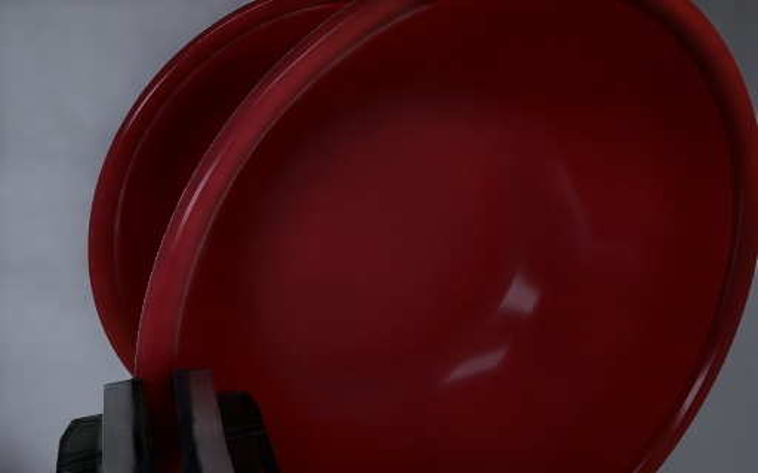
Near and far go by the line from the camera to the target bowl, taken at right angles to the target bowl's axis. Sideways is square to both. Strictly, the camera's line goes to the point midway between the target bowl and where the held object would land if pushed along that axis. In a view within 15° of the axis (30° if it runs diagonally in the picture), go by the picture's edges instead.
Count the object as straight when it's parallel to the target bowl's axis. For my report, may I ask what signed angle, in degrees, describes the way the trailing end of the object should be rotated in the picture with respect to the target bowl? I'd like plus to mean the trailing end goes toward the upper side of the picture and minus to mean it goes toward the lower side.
-5°
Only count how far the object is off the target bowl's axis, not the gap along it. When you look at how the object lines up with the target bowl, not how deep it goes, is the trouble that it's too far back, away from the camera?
No
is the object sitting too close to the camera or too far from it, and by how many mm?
too close to the camera, 10.8 mm
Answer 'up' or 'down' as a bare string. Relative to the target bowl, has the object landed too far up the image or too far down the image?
up
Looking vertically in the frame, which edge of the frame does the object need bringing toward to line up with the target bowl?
The bottom edge
